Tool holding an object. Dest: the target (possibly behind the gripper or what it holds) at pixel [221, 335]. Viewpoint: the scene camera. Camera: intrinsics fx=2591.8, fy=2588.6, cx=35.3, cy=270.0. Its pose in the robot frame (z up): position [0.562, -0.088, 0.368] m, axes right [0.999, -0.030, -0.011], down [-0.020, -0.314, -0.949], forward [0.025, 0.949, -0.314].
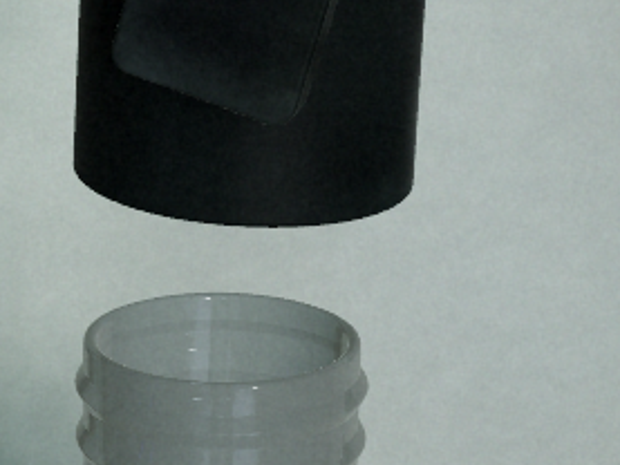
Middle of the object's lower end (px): (242, 175)
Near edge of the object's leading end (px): (241, 228)
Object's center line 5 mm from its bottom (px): (244, 135)
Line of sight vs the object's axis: 73 deg
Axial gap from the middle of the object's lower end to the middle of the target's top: 21.0 mm
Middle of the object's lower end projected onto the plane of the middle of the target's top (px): (239, 338)
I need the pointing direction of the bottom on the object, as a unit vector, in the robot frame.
[-0.04, 0.02, -1.00]
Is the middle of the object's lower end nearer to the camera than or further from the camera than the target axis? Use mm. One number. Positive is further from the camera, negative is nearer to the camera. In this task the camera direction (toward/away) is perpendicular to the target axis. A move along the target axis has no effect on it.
-1.1
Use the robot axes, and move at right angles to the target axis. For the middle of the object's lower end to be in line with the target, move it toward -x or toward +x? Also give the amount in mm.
-x, 2.1 mm
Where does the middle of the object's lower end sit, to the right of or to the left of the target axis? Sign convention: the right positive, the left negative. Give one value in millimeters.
2.3
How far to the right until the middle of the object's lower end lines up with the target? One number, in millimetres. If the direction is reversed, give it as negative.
-2.3
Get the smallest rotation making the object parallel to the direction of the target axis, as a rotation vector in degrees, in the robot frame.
[-1, -2, 0]
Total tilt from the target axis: 3 deg
